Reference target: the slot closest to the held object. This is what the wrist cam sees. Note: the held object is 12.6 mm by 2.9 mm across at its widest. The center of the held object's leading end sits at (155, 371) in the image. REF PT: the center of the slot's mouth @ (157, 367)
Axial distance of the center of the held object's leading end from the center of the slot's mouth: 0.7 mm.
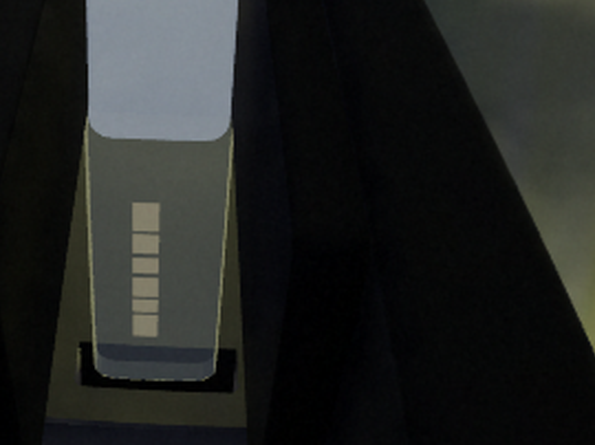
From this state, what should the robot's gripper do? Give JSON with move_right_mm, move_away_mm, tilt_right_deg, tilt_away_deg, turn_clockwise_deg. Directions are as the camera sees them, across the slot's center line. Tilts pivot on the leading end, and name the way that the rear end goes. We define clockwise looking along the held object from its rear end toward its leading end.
{"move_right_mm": 0.2, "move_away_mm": 1.6, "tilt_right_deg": 1, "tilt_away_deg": 11, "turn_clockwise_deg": 1}
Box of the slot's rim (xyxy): [72, 341, 239, 393]
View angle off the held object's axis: 40°
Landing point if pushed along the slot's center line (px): (154, 376)
